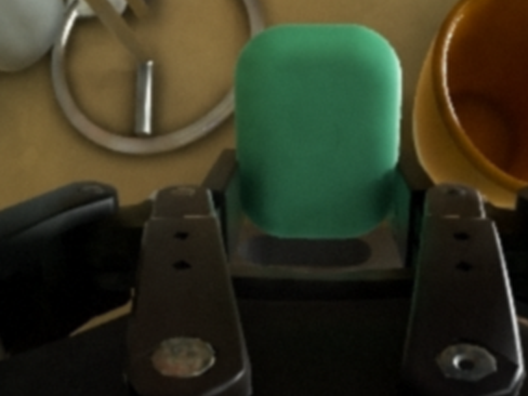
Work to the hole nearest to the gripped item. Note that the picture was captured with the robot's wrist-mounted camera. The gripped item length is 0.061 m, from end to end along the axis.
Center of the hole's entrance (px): (304, 250)
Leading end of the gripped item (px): (315, 233)
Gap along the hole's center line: 18.8 mm
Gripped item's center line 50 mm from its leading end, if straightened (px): (318, 62)
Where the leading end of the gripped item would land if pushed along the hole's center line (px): (313, 287)
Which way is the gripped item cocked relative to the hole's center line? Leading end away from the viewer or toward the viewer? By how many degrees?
Away, 3°
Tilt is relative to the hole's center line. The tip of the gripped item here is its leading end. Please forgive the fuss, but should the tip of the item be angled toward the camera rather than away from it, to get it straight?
Yes
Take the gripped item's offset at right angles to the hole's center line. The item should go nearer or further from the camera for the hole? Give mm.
Further, 25.6 mm.
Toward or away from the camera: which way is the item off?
Toward the camera
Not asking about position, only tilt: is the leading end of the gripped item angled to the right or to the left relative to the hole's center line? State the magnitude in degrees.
0°
